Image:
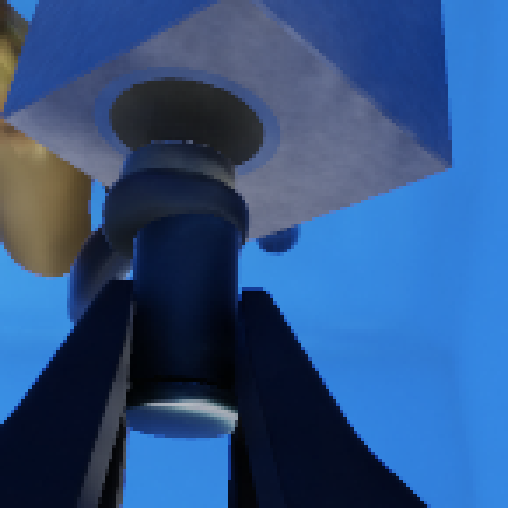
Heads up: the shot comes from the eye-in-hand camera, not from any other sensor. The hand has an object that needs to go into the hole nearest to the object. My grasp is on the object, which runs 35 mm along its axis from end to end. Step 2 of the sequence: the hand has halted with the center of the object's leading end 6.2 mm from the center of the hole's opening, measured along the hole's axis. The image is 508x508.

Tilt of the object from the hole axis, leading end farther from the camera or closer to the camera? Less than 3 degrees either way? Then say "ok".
ok
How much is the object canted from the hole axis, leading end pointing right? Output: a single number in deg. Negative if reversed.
-5
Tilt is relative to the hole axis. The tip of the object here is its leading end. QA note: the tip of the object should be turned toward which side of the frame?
Right
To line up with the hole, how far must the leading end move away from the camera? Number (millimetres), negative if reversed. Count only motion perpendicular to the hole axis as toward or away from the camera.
0.2
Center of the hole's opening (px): (186, 128)
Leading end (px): (179, 165)
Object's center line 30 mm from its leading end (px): (165, 382)
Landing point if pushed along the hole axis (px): (185, 127)
